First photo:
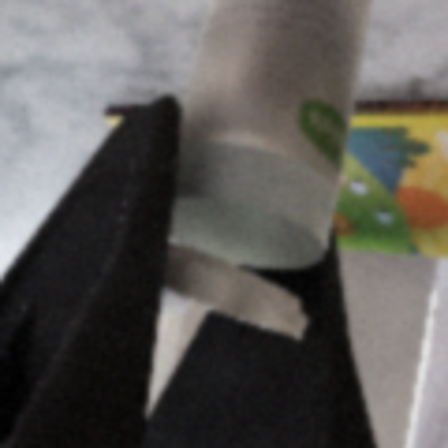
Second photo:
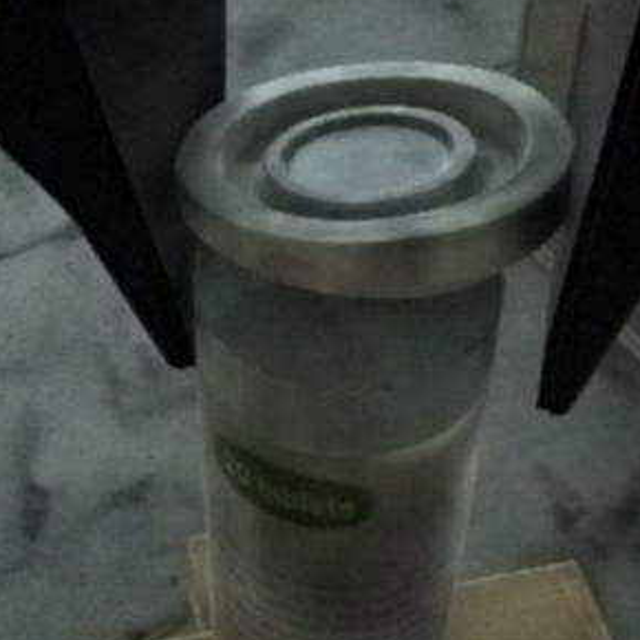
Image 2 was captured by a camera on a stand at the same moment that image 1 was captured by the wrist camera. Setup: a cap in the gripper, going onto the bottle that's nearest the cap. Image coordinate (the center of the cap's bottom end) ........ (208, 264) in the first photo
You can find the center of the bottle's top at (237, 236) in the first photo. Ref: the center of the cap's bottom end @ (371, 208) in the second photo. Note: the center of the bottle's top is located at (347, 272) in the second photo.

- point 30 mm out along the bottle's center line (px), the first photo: (190, 421)
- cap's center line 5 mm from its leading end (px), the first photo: (197, 294)
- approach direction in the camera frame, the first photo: [0.24, -0.84, 0.48]
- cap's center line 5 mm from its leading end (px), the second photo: (373, 159)
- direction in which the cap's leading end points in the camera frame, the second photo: [0.06, 0.80, 0.60]
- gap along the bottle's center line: 0.0050 m
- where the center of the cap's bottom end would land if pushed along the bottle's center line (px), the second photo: (368, 247)
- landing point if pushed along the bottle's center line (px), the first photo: (215, 235)
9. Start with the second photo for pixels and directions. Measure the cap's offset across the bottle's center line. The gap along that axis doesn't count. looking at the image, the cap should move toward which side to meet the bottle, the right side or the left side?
the left side
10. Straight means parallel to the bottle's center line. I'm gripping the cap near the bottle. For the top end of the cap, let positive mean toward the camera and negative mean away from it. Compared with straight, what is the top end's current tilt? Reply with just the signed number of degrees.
-13
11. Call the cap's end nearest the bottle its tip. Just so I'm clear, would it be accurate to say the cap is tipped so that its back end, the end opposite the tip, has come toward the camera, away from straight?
No
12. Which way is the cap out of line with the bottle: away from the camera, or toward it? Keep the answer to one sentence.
It is out of line away from the camera.
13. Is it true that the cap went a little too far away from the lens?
Yes
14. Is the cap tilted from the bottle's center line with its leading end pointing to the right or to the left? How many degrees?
1° right
